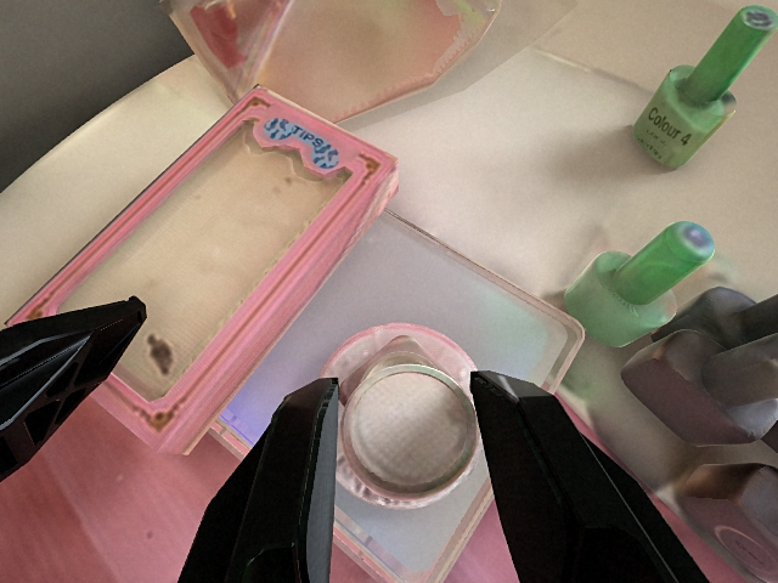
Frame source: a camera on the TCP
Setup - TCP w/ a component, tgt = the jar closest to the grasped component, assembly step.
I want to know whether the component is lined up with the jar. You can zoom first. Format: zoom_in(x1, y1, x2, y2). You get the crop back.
zoom_in(260, 293, 550, 583)
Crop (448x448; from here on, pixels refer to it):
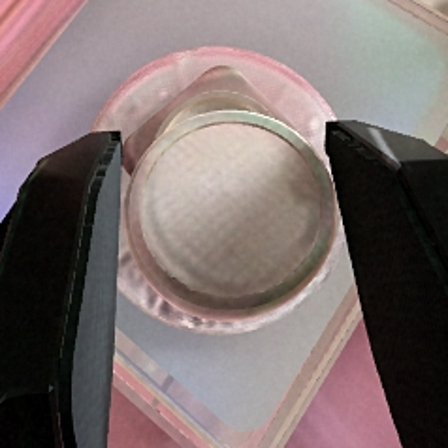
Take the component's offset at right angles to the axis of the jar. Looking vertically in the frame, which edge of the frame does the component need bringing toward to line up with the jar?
The top edge
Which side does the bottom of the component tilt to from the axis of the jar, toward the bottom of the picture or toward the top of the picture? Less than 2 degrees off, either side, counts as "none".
down
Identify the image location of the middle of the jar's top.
(218, 152)
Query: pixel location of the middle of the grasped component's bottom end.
(229, 216)
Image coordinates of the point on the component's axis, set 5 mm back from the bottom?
(231, 206)
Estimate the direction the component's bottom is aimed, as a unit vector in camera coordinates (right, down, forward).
[-0.02, 0.54, 0.84]
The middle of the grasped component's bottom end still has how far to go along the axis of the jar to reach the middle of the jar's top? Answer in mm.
Can't tell exactly from nearly end-on: roughly 12 to 27 mm. A look from the side would settle it.
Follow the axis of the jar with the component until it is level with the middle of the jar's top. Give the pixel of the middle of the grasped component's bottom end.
(227, 226)
